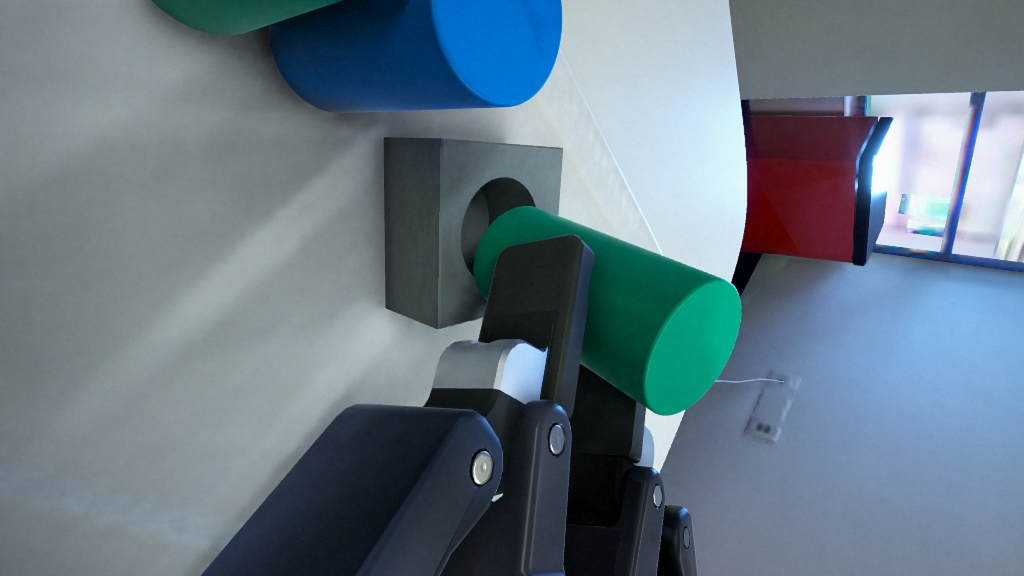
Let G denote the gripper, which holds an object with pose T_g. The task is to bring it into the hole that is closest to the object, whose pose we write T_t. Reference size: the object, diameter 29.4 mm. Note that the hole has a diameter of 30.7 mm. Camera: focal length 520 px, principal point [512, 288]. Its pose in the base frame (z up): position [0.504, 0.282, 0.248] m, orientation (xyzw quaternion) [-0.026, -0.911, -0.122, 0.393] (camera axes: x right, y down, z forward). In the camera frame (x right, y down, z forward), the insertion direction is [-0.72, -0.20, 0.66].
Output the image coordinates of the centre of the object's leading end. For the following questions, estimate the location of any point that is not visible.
[517, 257]
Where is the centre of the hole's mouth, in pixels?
[502, 232]
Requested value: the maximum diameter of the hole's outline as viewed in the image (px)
110 px
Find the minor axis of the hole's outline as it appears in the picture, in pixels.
76 px
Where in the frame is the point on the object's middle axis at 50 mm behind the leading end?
[659, 331]
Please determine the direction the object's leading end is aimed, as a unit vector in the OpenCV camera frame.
[-0.58, -0.35, 0.73]
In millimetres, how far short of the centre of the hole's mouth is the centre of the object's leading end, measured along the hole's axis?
6.0 mm
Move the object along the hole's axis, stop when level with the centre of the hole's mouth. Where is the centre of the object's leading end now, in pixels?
[502, 254]
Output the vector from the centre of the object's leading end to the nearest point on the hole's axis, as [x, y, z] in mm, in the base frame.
[0.4, -6.1, 0.0]
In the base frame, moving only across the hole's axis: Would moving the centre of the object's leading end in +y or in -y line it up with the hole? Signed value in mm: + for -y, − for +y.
6.1
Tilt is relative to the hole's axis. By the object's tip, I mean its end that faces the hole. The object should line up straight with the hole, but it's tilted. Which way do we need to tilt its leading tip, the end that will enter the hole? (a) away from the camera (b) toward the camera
b
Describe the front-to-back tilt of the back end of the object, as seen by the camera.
Leaning toward the camera
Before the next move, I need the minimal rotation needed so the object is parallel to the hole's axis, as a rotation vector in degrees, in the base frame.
[8, -10, 0]
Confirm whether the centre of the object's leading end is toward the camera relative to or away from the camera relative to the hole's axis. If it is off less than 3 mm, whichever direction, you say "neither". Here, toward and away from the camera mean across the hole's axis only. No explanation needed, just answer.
neither
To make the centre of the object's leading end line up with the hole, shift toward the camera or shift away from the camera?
Toward
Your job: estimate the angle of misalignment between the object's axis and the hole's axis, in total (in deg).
12.4 degrees
